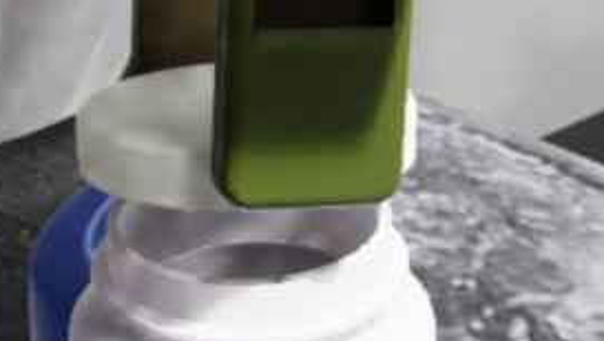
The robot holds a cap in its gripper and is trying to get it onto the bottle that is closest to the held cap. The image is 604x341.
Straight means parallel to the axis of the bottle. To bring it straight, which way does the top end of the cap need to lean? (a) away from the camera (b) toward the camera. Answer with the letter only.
b

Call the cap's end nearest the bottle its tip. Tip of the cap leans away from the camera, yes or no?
No

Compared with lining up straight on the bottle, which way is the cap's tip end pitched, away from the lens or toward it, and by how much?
Toward the lens, 8°
